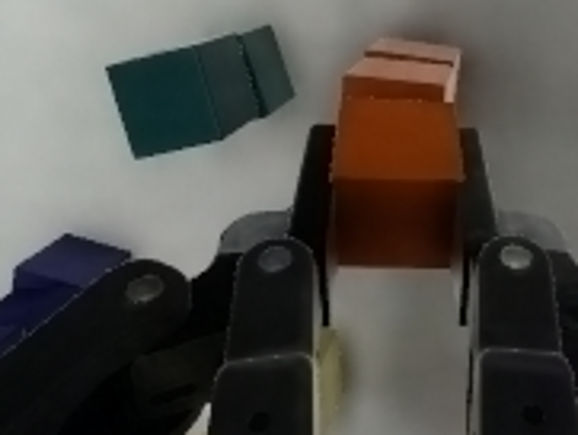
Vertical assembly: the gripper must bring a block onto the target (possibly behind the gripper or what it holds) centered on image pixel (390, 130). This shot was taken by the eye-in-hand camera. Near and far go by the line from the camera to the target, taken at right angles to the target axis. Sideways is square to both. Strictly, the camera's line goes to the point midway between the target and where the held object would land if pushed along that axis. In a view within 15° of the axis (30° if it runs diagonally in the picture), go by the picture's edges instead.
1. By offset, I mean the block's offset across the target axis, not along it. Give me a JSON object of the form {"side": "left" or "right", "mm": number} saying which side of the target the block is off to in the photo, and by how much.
{"side": "right", "mm": 2.5}

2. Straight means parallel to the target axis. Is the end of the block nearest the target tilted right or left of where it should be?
left

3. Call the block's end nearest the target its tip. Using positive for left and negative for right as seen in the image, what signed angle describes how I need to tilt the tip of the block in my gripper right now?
-19°

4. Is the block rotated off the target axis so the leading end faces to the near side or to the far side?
Near side

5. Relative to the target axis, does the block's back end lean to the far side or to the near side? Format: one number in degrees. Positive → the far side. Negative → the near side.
16

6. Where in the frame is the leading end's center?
[395, 142]

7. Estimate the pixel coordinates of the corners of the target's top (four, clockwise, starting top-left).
[341, 73], [446, 84], [437, 187], [335, 175]

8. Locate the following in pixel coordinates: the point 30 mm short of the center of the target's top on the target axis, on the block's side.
[363, 172]

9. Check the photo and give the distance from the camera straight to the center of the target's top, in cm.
16.3 cm

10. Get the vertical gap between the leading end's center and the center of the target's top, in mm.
9.4 mm

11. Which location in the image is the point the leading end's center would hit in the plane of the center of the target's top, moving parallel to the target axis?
[401, 131]
